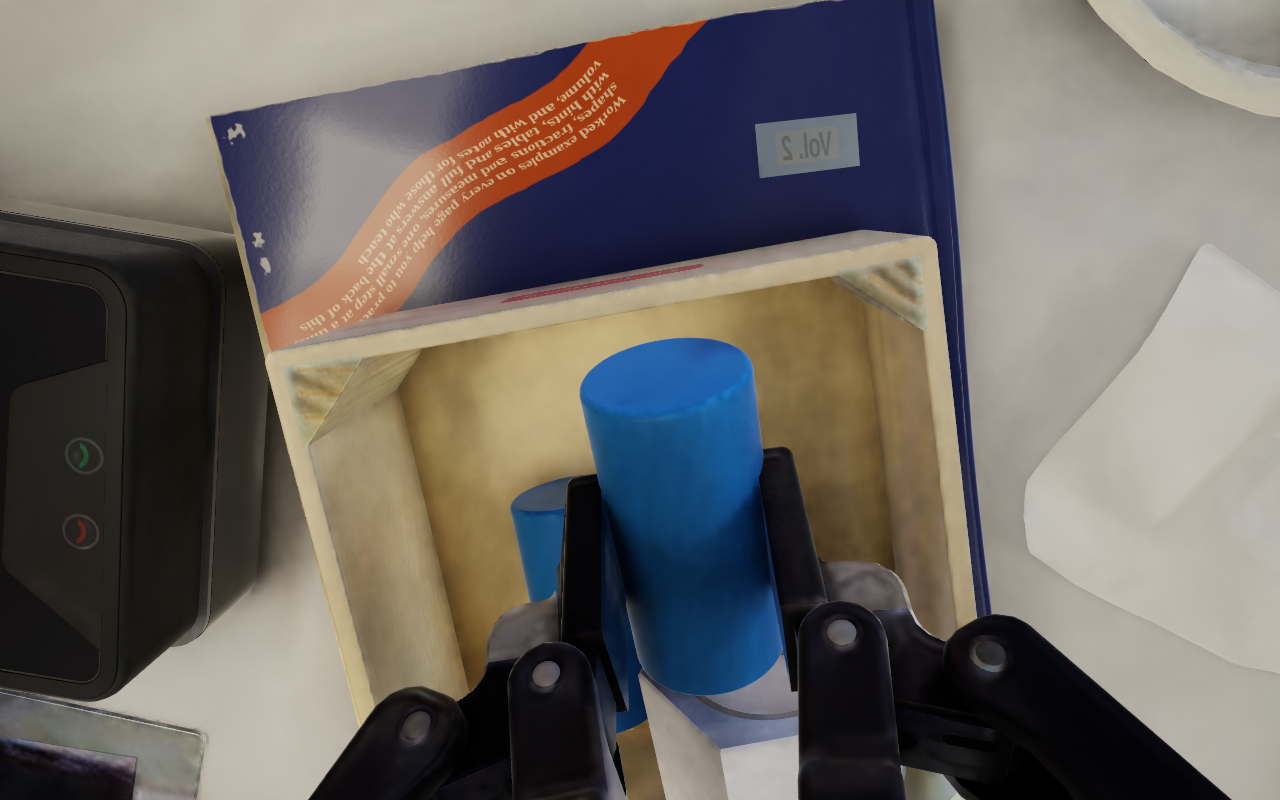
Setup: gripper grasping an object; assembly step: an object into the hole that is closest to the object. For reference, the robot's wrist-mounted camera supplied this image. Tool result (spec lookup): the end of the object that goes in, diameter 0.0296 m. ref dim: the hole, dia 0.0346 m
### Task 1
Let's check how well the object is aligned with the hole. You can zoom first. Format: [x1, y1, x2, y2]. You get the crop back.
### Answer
[350, 230, 920, 800]
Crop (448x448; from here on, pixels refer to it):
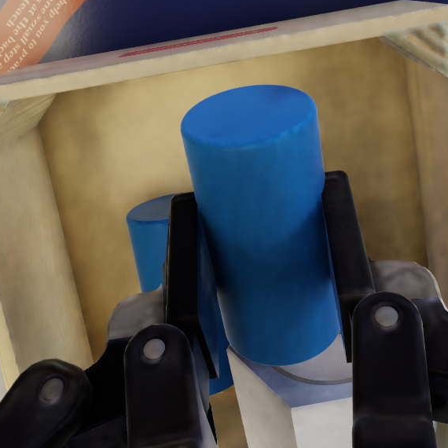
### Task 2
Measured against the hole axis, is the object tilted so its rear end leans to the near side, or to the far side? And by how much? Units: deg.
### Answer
near side, 1°
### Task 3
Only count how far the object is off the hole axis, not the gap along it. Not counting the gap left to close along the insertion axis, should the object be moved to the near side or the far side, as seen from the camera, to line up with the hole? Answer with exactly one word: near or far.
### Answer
far
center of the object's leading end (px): [283, 323]
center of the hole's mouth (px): [328, 329]
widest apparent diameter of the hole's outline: 133 px
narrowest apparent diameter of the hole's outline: 94 px
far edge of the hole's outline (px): [320, 287]
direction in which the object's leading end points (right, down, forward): [0.17, 0.88, 0.45]
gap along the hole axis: 7 mm
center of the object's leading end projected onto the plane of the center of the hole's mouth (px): [287, 346]
